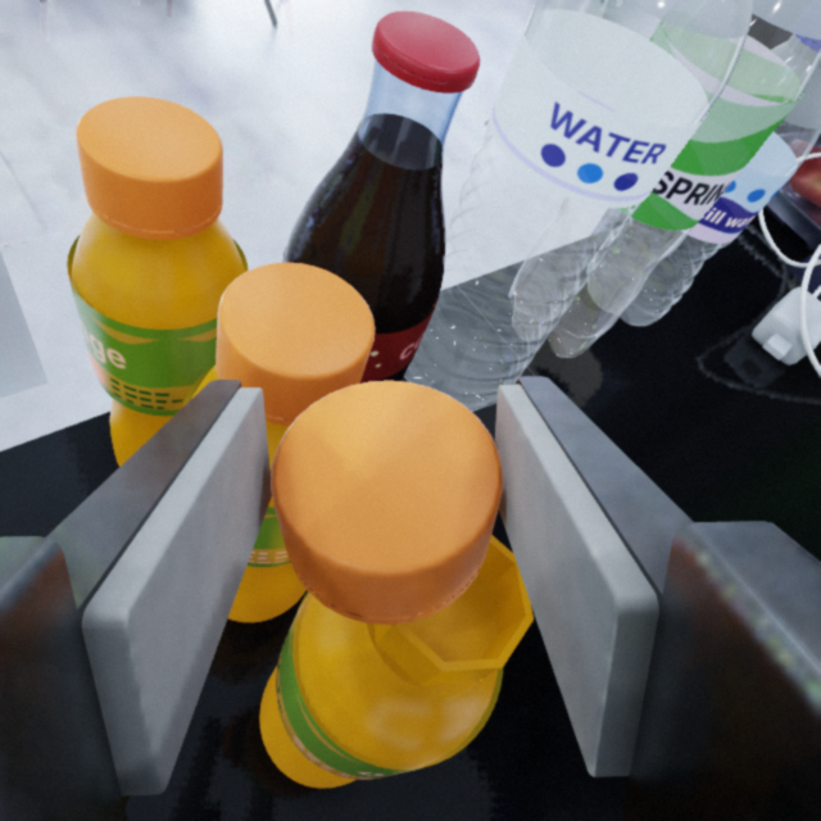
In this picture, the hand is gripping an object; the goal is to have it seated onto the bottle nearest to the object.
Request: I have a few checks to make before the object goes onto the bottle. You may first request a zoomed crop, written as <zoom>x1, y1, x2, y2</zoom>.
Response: <zoom>100, 310, 590, 800</zoom>
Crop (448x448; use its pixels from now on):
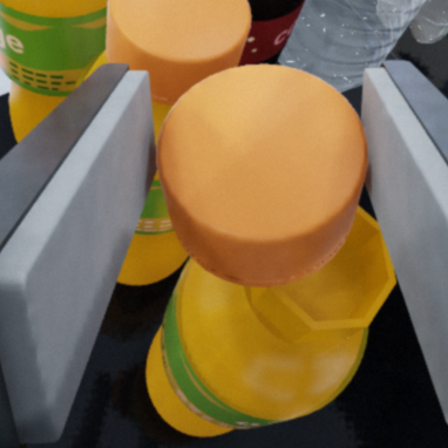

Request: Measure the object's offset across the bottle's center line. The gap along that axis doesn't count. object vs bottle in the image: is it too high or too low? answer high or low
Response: high

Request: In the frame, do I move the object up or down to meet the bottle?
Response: down

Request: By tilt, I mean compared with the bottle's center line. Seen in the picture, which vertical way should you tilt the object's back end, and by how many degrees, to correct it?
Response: Down, 4°

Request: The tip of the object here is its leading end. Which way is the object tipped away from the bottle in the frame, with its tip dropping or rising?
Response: dropping

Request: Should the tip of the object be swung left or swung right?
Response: It should be swung left.

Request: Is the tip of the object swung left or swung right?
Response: It's swung right.

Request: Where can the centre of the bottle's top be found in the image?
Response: (330, 256)

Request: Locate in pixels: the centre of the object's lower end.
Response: (263, 195)

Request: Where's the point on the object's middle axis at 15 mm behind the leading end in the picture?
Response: (262, 150)

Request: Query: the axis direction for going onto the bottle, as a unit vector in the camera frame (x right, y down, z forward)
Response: [-0.27, 0.54, 0.80]

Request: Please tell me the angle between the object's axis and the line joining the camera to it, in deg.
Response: 27 degrees

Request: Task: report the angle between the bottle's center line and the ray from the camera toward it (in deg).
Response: 27 degrees

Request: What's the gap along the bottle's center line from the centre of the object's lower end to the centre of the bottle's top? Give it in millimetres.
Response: 9 mm

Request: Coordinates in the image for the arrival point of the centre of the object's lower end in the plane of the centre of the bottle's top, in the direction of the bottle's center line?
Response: (252, 213)
